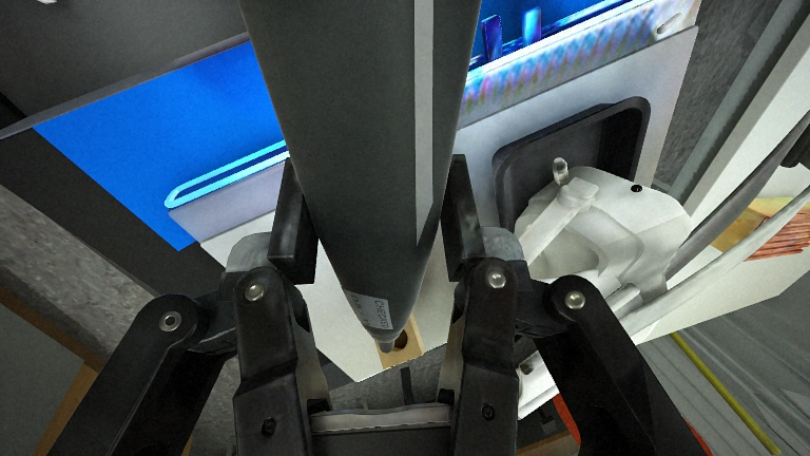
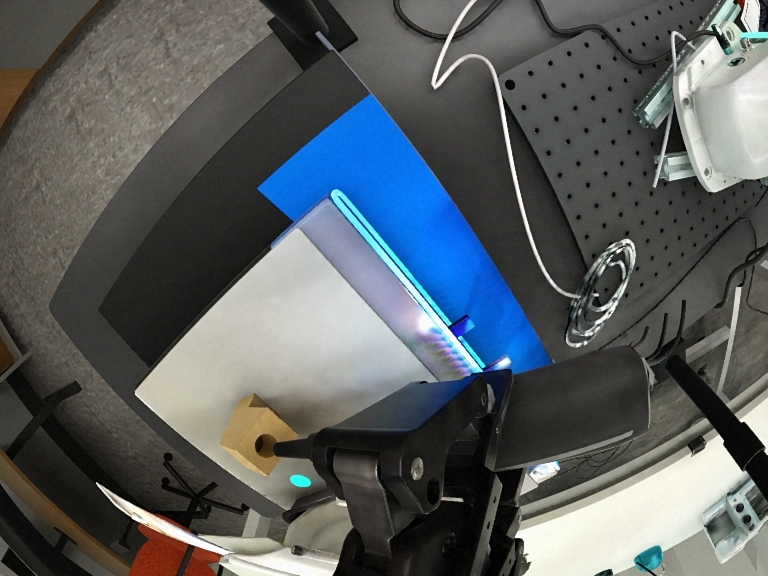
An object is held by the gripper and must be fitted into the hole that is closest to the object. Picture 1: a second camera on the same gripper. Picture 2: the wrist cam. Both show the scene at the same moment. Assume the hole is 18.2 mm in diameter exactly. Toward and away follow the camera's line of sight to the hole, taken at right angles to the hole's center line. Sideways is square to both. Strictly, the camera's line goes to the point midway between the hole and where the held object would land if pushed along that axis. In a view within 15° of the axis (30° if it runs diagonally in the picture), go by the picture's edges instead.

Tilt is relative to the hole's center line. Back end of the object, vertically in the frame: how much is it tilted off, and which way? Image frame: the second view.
11°, up
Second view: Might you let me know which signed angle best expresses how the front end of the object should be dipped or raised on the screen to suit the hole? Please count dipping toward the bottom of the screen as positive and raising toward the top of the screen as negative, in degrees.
-11°
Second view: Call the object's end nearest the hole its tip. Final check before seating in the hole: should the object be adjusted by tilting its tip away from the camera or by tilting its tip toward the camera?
It should be adjusted by tilting its tip 23° away from the camera.
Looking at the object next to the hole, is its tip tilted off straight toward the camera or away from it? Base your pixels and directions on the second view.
Its tip is tilted off toward the camera.
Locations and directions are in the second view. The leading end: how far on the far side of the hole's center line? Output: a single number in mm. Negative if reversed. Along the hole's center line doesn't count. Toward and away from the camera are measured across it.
-3.9
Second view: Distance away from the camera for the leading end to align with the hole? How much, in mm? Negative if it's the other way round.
3.9
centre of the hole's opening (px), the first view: (396, 338)
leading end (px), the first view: (386, 345)
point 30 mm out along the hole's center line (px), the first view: (389, 340)
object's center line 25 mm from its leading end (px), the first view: (385, 330)
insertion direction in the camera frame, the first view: [0.12, 0.30, 0.95]
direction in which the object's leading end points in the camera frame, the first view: [-0.02, 0.67, 0.74]
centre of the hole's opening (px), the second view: (266, 446)
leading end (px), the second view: (278, 449)
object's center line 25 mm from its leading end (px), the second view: (309, 448)
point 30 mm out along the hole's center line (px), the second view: (284, 450)
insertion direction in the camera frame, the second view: [-0.67, 0.28, 0.69]
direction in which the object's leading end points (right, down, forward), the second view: [-0.91, 0.26, 0.32]
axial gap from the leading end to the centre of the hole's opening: 28.7 mm
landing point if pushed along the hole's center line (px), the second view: (261, 445)
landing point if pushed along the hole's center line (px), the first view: (393, 343)
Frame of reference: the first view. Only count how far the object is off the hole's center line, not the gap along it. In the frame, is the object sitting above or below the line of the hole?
Below
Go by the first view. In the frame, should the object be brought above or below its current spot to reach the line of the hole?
Above
